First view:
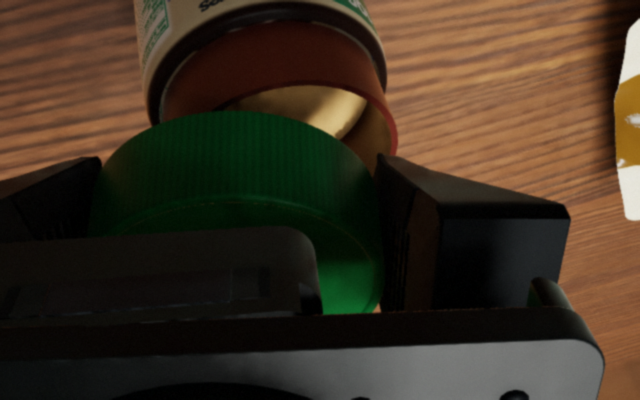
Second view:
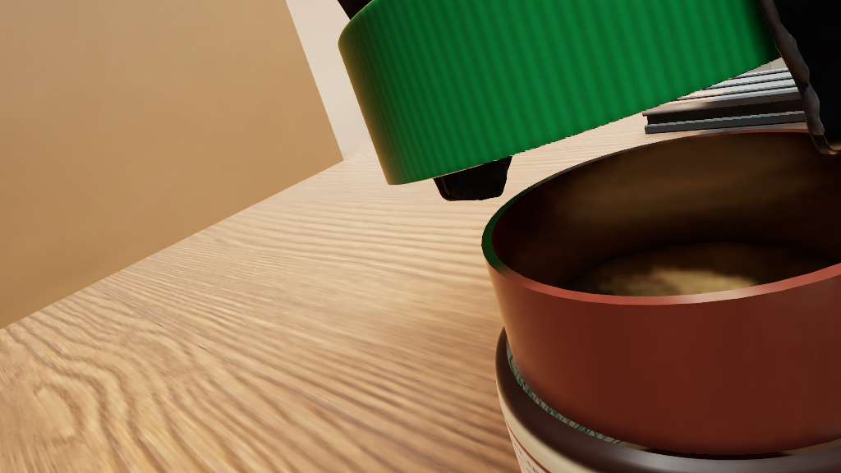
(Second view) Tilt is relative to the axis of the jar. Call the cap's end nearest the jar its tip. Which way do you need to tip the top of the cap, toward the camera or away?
toward
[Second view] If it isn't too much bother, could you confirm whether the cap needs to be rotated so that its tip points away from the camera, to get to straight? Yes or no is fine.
Yes
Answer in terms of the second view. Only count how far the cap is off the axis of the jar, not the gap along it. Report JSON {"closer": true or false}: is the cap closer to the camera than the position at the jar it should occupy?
{"closer": false}
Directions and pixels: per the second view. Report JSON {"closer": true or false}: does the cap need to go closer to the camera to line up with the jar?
{"closer": true}
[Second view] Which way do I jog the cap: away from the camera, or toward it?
toward
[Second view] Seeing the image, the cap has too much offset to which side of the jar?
The left
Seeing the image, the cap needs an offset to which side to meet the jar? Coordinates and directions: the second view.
The right
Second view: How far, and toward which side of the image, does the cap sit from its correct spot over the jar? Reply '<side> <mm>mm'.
left 11.2mm
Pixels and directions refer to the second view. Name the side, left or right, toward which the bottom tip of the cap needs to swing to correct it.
left
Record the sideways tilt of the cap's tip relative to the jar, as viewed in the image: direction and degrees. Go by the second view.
Right, 6°
